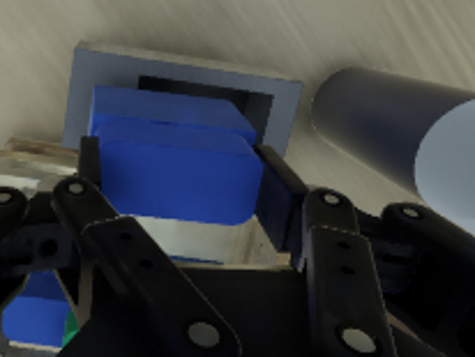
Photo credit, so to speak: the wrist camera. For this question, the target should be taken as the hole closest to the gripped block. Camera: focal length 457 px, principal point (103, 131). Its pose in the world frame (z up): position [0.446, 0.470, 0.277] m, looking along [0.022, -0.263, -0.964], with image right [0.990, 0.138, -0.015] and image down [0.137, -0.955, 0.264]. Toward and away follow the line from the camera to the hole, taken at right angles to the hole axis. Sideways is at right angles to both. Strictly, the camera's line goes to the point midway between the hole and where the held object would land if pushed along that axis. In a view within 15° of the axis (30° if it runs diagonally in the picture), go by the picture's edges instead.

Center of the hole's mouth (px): (200, 117)
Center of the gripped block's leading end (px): (157, 124)
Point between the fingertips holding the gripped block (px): (170, 158)
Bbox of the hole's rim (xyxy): [128, 74, 274, 158]
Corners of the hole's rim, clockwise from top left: (139, 74), (274, 94), (258, 158), (128, 139)
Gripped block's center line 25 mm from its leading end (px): (164, 146)
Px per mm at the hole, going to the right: 2.2
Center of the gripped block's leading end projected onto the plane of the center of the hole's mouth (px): (155, 121)
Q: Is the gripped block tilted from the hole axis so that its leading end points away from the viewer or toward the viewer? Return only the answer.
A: Toward
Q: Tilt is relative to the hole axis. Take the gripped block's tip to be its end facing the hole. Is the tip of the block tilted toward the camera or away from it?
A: toward
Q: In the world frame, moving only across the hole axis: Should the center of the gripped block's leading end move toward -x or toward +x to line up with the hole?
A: +x
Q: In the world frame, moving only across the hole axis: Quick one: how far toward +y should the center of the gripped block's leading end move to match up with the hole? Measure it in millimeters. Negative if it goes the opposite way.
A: 4.6
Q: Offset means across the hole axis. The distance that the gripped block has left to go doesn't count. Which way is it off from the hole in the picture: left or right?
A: Left
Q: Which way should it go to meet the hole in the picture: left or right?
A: Right
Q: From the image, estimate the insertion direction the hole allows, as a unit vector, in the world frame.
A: [0.00, 0.00, -1.00]
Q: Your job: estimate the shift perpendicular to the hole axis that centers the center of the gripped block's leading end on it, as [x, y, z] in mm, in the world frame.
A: [20.5, 4.6, 0.0]
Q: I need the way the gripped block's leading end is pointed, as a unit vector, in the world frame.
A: [-0.04, 0.11, -0.99]
